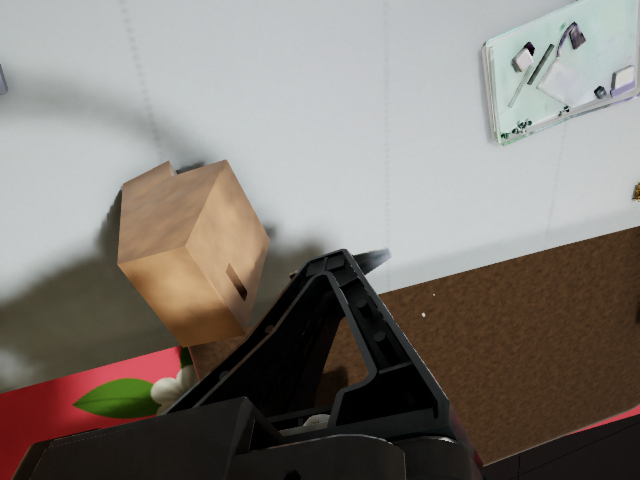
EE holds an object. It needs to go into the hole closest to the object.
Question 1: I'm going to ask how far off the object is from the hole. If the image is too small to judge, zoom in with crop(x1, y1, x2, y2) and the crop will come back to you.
crop(200, 160, 430, 390)
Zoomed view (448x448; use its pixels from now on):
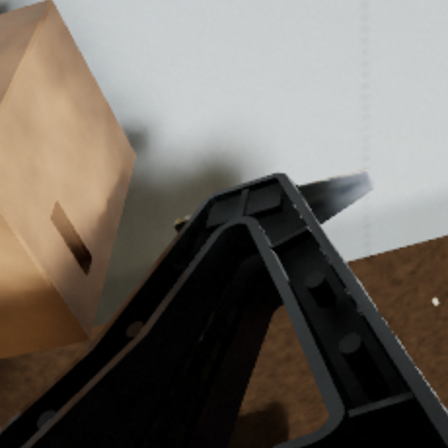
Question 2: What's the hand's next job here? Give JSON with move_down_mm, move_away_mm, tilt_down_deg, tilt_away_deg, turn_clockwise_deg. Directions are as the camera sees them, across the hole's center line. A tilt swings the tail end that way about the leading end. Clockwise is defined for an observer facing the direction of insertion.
{"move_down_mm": -5.0, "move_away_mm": -2.7, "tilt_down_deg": 5, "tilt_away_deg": 0, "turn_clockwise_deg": 2}
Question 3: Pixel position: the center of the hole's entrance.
[72, 238]
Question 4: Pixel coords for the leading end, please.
[186, 243]
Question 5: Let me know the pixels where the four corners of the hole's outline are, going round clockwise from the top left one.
[56, 199], [92, 257], [87, 277], [49, 218]
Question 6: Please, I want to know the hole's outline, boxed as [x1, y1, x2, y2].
[49, 199, 92, 277]
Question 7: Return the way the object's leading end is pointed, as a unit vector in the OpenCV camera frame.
[-0.91, 0.32, 0.27]
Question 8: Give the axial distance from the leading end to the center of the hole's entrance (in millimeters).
18
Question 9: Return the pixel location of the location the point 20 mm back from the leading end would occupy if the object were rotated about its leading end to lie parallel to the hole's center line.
[304, 216]
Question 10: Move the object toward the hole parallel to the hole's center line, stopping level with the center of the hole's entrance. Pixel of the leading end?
[85, 266]
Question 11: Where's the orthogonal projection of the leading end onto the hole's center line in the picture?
[173, 214]
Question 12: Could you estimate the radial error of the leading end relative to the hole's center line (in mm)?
6
